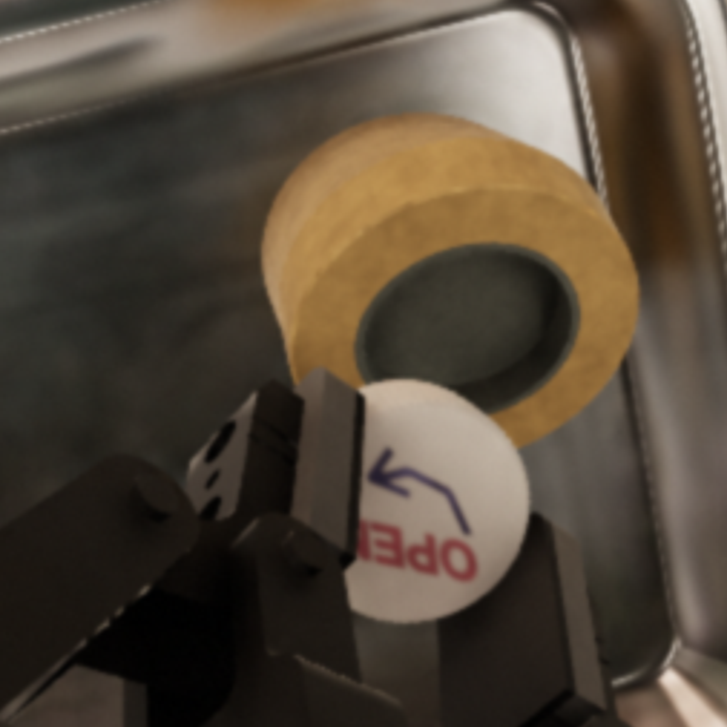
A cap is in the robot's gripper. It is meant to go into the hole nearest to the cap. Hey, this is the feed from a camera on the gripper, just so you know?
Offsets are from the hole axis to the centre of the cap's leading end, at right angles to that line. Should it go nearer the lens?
No

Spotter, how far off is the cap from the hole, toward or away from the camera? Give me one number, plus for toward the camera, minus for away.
+7.4 mm

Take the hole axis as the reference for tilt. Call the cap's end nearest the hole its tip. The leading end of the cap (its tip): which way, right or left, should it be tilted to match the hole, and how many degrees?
Right, 12°

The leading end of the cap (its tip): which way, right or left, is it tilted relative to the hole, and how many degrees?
Left, 12°

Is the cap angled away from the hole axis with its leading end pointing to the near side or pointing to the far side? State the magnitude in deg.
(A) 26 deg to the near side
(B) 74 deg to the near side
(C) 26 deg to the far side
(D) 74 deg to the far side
C

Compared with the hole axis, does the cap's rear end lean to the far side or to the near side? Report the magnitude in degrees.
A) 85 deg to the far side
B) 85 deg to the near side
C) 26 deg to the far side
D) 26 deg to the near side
D

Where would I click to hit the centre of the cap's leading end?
[394, 491]

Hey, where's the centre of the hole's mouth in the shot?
[469, 336]

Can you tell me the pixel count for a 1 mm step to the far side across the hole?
4.7

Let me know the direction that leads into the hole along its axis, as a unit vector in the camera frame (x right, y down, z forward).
[-0.15, -0.51, 0.85]

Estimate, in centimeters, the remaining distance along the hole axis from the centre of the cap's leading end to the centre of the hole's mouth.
3.43 cm

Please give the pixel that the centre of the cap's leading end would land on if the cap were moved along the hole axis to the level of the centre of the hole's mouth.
[351, 337]
